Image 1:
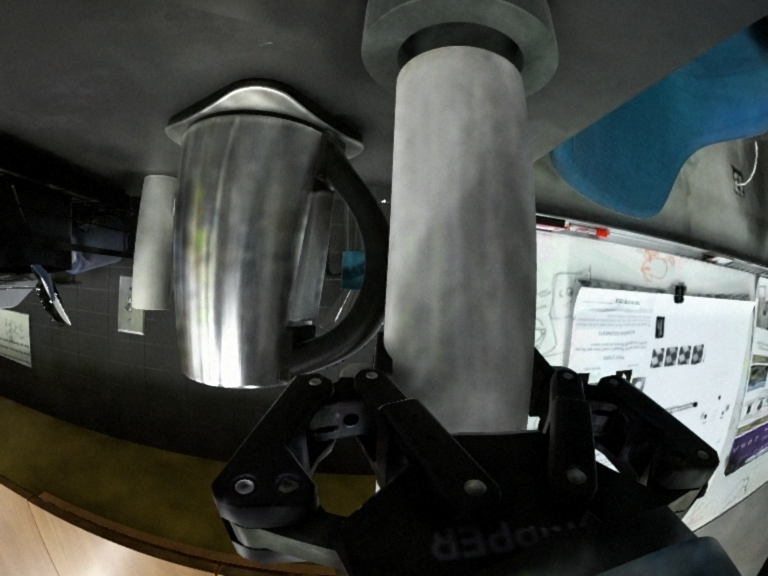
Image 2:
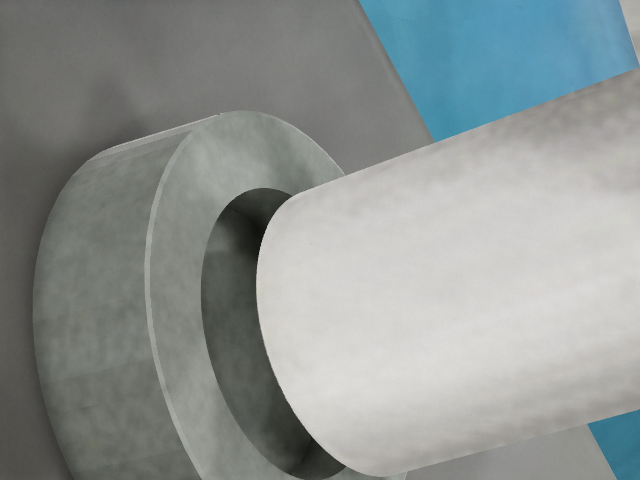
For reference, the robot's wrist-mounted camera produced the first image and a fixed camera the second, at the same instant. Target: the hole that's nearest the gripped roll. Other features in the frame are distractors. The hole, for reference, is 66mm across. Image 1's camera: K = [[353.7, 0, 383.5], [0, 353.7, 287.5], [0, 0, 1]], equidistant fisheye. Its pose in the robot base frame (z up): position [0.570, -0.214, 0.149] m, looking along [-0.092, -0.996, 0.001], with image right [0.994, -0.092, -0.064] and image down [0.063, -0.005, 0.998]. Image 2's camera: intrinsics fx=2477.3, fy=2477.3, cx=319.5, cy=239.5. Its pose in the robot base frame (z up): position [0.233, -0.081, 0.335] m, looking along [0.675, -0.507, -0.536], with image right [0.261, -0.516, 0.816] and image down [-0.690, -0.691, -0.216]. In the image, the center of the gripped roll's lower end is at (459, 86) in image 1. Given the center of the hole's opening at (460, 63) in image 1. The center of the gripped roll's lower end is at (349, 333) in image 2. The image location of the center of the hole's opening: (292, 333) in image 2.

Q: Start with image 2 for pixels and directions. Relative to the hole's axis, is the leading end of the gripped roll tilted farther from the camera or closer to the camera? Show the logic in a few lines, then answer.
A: If it were straight, the gripped roll would be seen about 58° from end-on
It's seen about 56° from end-on
Its tail end leans 58 - 56 = 2° closer to the camera, so its leading end points farther from the camera
So: farther

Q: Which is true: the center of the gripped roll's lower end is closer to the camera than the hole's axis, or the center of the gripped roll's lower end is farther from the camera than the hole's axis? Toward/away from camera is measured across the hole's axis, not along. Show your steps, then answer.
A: Image 2: leading end at (349, 333), hole at (292, 333)
Image 1: leading end at (459, 86), hole at (460, 63)
Let g be the gap along the axis, d the offset away from image 2's camera, and s the offset downward in image 2
s ≈ 2.9 mm
In image 2 it looks 12.2 mm out along the axis: 0.83 g + 0.55 d = 12.2
In image 1 it looks -0.6 mm across the axis (right is positive): 0.7 d - 0.72 s = -0.6
Solving: g = 13.3 mm, d = 2.1 mm
So: farther

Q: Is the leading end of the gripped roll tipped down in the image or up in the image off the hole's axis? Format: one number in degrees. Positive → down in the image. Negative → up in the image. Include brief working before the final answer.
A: Leading end at (349, 333)
50 mm back along its center line: (538, 270)
If it were straight, that would be at (546, 286)
The difference has a component of 17.1 px up in the image
At about 4.8 px/mm, that's 17.1 / 4.8 = 3.6 mm
Its tail end leans asin(3.6 / 50) = 4° that way, so its leading end points down in the image
So: 4
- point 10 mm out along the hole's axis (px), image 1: (460, 78)
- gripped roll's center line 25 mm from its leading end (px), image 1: (461, 126)
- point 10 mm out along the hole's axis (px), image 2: (328, 324)
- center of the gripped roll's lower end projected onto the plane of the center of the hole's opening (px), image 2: (300, 344)
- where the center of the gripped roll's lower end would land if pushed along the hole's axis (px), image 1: (459, 66)

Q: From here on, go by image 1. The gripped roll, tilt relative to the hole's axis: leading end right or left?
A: left

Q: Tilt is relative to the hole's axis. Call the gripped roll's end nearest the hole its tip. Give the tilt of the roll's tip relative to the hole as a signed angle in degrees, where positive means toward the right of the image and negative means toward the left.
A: -2°
